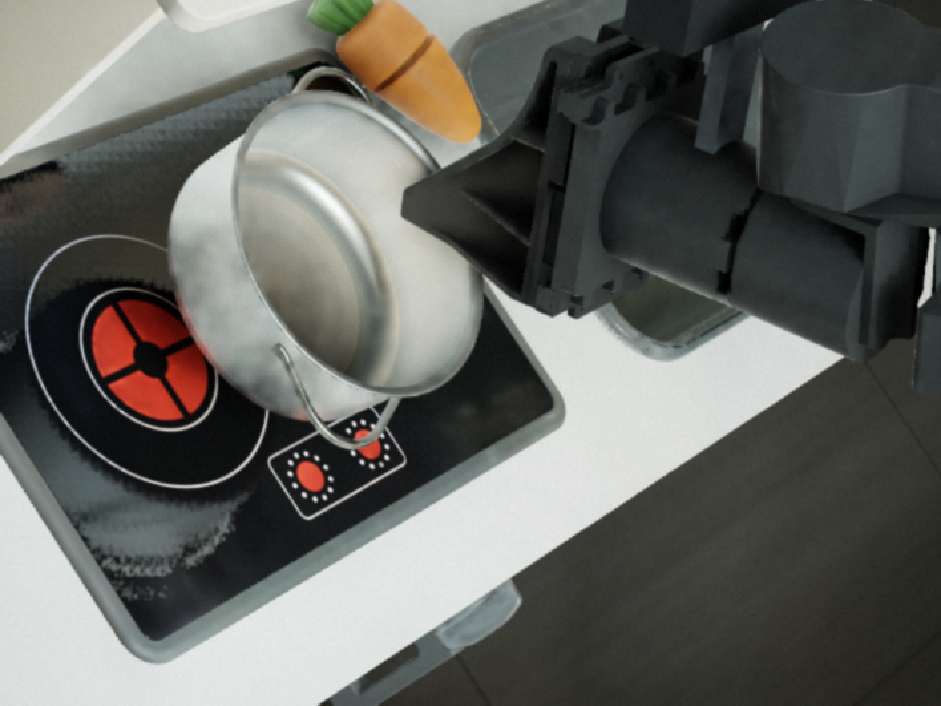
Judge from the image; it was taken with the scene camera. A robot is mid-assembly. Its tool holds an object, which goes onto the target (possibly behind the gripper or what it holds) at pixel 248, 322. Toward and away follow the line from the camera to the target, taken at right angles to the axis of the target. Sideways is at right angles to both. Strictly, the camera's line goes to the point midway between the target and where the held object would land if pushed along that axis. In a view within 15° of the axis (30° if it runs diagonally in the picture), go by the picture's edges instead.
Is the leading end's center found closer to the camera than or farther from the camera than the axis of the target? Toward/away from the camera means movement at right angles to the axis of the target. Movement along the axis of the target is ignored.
closer
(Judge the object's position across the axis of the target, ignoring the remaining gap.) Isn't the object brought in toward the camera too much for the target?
Yes
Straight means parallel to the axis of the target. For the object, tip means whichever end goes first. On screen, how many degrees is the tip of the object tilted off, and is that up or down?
7.8°, up
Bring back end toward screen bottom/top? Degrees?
Toward screen top, 7.8°
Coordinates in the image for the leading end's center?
[274, 290]
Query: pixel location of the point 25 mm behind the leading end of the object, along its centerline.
[315, 267]
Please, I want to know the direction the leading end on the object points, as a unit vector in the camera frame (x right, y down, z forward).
[-0.68, 0.34, 0.65]
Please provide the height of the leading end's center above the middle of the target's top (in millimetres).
38.3
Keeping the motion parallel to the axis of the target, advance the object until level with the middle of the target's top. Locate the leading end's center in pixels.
[219, 337]
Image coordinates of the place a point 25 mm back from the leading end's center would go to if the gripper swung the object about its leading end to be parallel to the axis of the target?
[311, 259]
